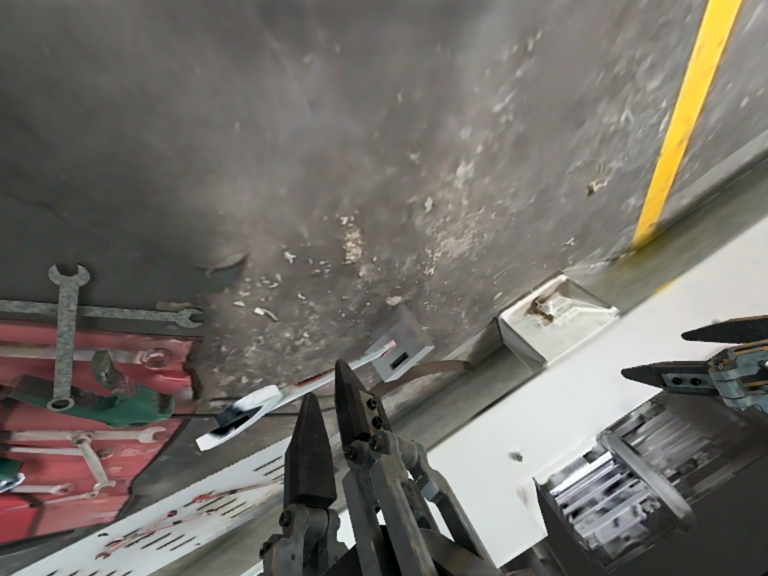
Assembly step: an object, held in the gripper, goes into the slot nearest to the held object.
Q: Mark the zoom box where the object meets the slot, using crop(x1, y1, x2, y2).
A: crop(340, 280, 440, 380)
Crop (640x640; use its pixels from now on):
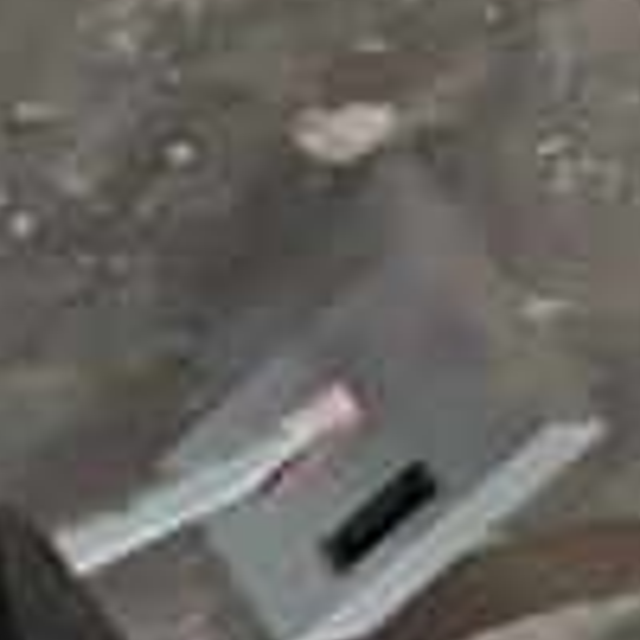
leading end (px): (316, 435)
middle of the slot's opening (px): (378, 518)
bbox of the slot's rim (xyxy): [323, 464, 434, 572]
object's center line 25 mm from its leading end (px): (272, 455)
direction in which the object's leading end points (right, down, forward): [0.30, 0.08, 0.95]

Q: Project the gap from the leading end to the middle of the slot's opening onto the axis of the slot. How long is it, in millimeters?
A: Hard to tell from this far: about 16 to 51 mm. A closer look would help.
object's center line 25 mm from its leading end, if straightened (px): (252, 435)
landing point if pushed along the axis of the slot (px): (393, 433)

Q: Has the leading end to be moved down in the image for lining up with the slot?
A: yes

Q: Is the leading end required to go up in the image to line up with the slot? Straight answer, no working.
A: no

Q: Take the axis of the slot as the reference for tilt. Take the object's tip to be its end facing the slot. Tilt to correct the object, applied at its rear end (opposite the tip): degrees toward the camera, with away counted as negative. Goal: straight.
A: -7°

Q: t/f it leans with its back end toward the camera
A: true

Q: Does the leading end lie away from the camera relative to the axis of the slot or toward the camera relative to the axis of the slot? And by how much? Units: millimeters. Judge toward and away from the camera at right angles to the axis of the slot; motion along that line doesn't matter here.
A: toward, 5 mm

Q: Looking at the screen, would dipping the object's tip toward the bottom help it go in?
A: Yes
